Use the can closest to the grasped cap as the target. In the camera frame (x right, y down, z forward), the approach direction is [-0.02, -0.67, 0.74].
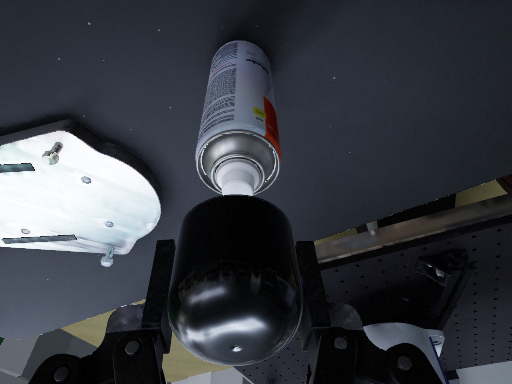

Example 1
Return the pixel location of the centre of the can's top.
(237, 193)
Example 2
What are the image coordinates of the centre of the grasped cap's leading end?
(235, 240)
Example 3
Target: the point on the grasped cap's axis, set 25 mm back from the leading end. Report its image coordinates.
(235, 283)
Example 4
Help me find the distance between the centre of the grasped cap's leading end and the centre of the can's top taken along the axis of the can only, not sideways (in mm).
37.8 mm
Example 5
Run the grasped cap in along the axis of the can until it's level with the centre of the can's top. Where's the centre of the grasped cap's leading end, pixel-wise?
(237, 185)
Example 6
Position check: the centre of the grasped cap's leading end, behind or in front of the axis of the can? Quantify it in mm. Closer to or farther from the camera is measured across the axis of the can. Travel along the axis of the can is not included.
in front, 5.6 mm
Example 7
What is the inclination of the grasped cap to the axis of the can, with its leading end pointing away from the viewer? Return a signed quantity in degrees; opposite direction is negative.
6
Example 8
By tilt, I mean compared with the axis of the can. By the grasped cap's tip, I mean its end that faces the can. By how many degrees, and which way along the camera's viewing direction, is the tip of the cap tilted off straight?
6° away from the camera
